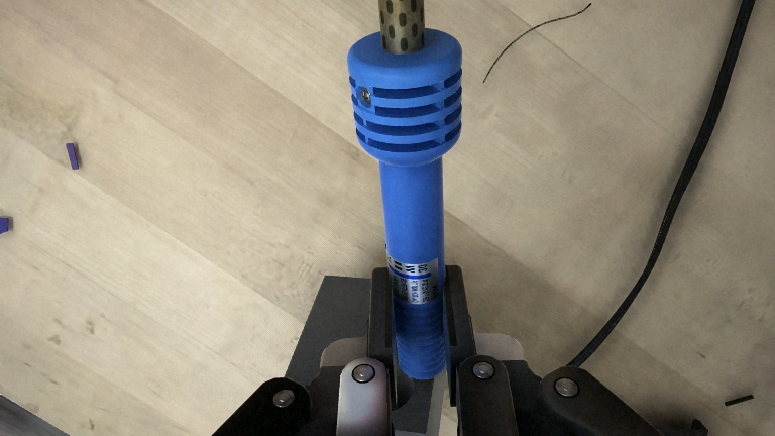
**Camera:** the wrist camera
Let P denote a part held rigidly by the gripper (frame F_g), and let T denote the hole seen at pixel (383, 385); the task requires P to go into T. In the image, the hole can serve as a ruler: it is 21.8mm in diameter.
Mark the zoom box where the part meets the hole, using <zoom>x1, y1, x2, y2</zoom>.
<zoom>290, 166, 560, 436</zoom>
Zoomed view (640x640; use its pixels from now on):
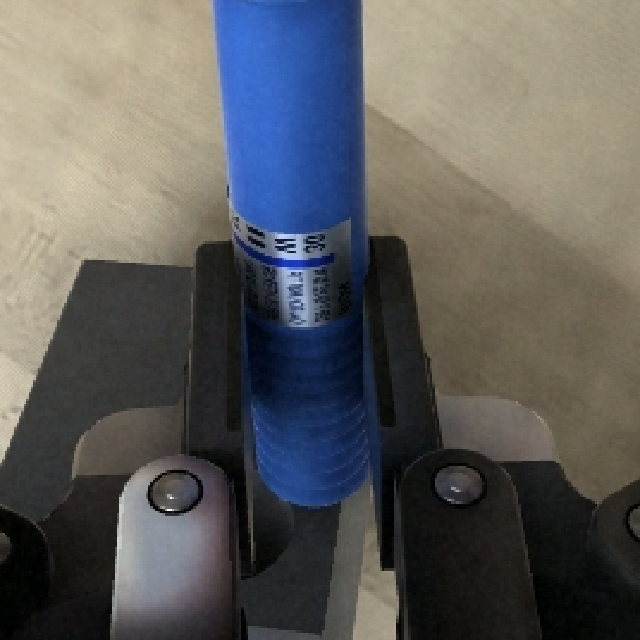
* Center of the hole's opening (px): (223, 521)
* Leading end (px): (314, 459)
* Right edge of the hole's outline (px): (293, 515)
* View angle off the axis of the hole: 36.5°
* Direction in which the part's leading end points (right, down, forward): [0.08, 0.78, 0.62]
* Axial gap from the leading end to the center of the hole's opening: 15.9 mm
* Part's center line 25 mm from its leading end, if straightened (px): (308, 339)
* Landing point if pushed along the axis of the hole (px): (317, 526)

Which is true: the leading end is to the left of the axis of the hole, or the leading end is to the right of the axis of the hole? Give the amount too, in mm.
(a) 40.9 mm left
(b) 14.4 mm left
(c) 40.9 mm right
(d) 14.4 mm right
d

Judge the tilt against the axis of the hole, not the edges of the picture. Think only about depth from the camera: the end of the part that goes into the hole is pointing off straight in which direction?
Away from the camera

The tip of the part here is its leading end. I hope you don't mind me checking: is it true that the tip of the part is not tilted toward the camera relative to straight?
Yes

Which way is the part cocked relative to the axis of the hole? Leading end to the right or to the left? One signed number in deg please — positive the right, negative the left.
+0.6

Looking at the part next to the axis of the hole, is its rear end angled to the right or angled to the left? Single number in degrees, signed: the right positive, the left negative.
-0.6

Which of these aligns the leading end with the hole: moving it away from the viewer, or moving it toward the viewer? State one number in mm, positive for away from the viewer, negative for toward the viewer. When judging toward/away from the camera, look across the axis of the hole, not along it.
+2.4

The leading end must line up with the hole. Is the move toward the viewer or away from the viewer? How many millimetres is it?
2.4 mm away
